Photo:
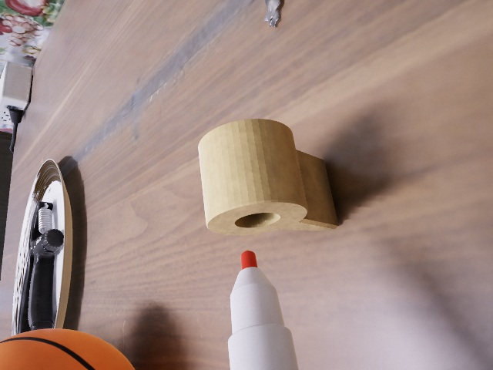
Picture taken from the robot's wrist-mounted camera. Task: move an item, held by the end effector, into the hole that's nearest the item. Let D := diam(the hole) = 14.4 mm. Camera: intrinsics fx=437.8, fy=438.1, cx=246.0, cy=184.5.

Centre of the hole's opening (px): (257, 220)
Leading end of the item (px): (247, 249)
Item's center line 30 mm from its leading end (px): (261, 349)
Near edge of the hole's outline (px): (256, 213)
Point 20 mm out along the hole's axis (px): (267, 284)
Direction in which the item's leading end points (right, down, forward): [-0.12, -0.73, 0.67]
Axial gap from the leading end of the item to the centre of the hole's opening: 10 mm
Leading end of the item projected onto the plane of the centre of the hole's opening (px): (242, 219)
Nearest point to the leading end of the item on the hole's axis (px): (261, 250)
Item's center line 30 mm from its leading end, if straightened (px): (261, 357)
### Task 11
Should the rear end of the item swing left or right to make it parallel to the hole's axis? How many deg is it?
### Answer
Left, 1 degree
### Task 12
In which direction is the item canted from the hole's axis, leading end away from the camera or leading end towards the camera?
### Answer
Away
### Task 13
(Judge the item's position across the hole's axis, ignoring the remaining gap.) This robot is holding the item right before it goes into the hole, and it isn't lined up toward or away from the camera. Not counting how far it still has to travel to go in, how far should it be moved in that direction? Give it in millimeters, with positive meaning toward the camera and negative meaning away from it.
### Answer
-4 mm
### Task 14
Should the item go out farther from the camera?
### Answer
Yes
